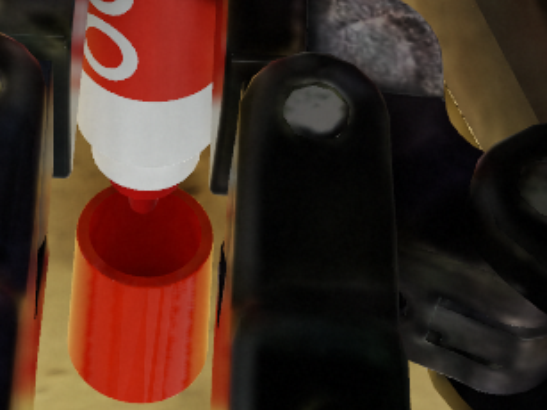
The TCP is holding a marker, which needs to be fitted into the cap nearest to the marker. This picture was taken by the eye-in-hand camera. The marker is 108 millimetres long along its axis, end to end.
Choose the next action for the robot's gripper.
Shift the marker 2.0 mm toward the viewer. Then push it straight in.
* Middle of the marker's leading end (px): [142, 202]
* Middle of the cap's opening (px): [145, 231]
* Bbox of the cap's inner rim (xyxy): [88, 187, 201, 277]
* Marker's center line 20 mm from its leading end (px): [149, 89]
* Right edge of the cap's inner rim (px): [201, 235]
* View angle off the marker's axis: 39 degrees
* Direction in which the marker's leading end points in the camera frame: [-0.01, 0.76, 0.66]
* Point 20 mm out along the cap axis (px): [152, 118]
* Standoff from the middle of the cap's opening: 2.8 mm
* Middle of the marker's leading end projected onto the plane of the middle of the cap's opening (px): [141, 218]
